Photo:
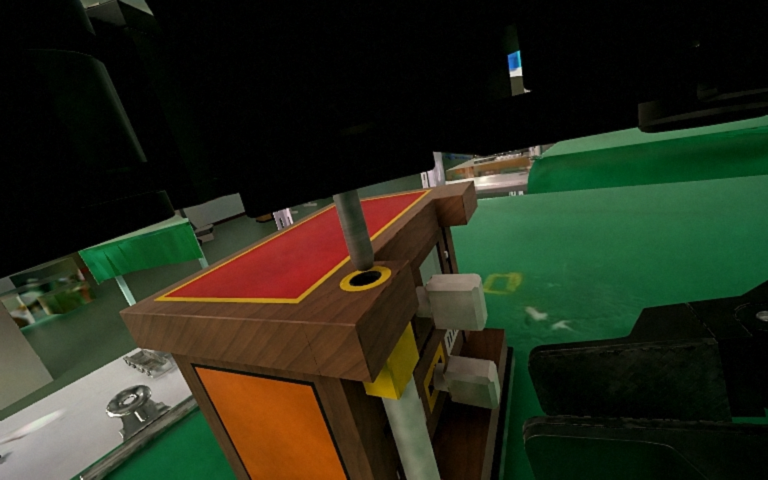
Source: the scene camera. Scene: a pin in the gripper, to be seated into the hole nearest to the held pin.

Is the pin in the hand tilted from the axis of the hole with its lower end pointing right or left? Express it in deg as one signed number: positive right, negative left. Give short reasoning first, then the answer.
Lower end at (365, 268)
20 mm back along its center line: (344, 192)
If it were straight, that would be at (344, 192)
The difference has a component of 0.7 px right
At about 4.24 px/mm, that's 0.7 / 4.24 = 0.2 mm
Its back end leans asin(0.2 / 20) = 1° that way, so its lower end points left
Answer: -1
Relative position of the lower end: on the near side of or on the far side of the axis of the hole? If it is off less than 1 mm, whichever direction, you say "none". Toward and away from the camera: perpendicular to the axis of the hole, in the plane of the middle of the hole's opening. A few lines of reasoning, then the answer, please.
Lower end at (365, 268), hole at (365, 278)
Gap along the axis ≈ 1.1 mm
Pushed straight in, it lands at (366, 272)
Its miss has a component of 4.8 px to the far side
Scale that way ≈ 1.53 px/mm
Offset = 4.8 / 1.53 = 3.1 mm
Answer: Far side
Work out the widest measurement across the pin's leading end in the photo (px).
20 px
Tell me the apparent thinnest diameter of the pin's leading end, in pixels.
7 px
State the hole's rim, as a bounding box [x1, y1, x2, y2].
[351, 271, 379, 285]
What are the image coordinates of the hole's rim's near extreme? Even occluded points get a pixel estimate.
(366, 283)
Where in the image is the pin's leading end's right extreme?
(375, 266)
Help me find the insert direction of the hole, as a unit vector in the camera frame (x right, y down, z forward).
[0.24, 0.93, 0.30]
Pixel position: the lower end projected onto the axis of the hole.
(364, 273)
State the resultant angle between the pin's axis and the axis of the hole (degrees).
1°
